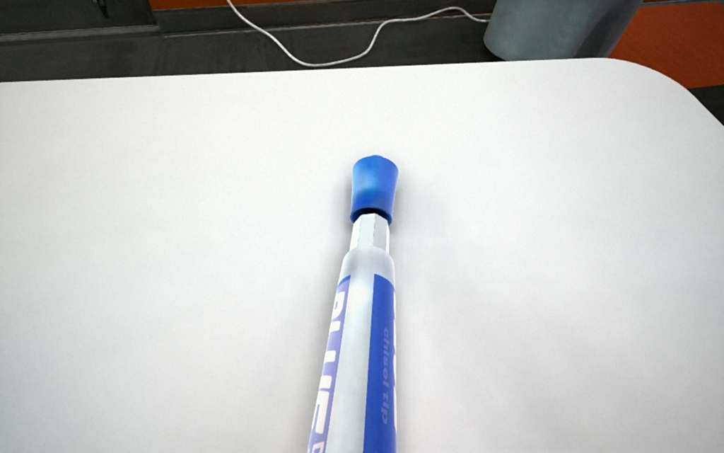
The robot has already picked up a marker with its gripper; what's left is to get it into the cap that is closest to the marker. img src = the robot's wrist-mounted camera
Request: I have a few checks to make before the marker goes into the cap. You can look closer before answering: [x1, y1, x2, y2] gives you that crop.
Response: [250, 150, 470, 370]
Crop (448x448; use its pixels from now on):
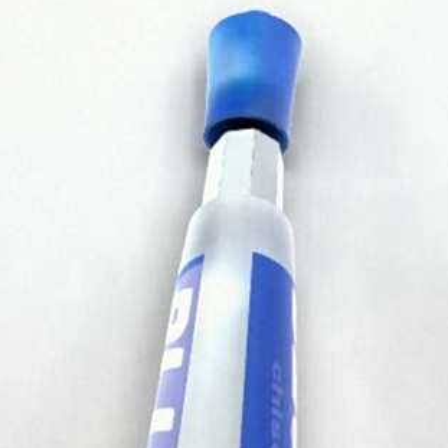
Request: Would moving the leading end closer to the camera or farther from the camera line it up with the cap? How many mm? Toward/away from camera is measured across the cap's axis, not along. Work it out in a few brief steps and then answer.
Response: Leading end at (247, 158), cap at (245, 140)
Gap along the axis ≈ 5.7 mm
Pushed straight in, it lands at (249, 131)
Its miss has a component of 8.7 px closer to the camera
Scale that way ≈ 3.15 px/mm
Offset = 8.7 / 3.15 = 2.8 mm
Answer: farther, 2.8 mm
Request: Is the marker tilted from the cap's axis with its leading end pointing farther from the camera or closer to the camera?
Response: farther
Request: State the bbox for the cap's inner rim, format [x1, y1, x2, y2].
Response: [207, 117, 284, 161]
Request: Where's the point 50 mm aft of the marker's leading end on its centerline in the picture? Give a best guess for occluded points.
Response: (224, 414)
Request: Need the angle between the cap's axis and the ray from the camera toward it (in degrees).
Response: 56°
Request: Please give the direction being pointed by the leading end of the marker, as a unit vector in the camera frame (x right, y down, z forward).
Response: [0.08, -0.61, 0.79]
